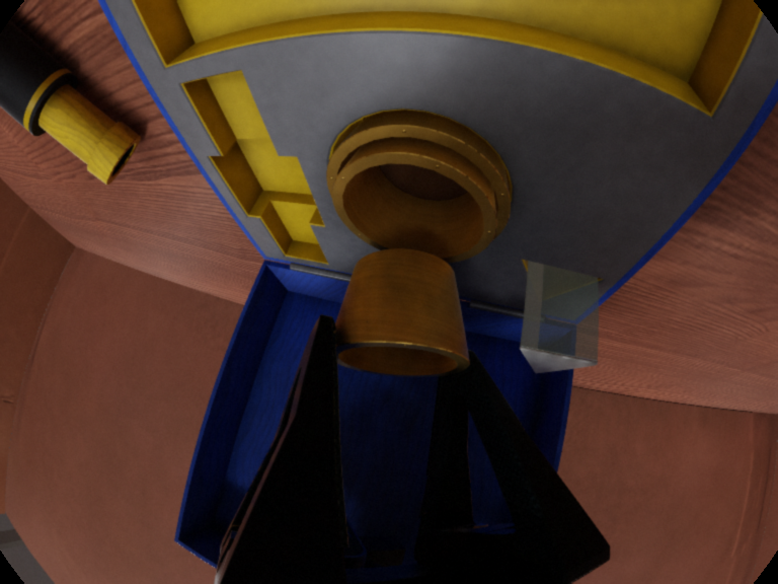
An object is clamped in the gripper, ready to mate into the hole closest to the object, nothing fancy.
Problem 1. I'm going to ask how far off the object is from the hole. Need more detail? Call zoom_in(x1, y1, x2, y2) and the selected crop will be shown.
zoom_in(250, 70, 600, 420)
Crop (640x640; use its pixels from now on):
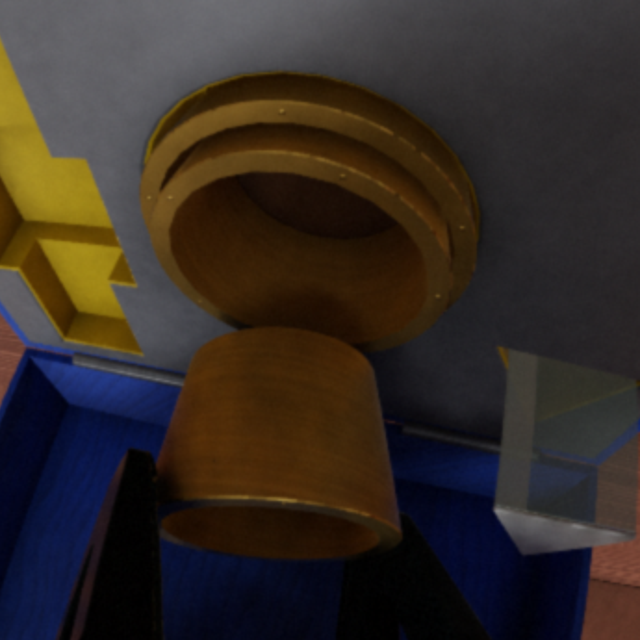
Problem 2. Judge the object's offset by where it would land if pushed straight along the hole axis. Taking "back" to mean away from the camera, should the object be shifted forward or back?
forward
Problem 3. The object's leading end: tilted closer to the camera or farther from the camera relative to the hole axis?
Farther
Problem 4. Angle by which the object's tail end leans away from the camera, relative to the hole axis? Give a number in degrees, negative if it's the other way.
-3
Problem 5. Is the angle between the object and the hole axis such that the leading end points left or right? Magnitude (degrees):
10° left
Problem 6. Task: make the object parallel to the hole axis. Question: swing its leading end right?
Yes
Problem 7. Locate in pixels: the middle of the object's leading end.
(282, 376)
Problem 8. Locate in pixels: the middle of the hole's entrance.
(295, 271)
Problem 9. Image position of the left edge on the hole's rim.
(169, 237)
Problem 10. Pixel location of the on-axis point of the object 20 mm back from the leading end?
(274, 479)
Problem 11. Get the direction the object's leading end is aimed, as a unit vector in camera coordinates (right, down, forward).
[0.09, -0.90, 0.43]
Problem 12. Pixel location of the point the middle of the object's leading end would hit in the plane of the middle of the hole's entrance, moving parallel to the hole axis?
(293, 335)
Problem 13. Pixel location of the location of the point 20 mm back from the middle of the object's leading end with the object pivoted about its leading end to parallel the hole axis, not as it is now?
(253, 477)
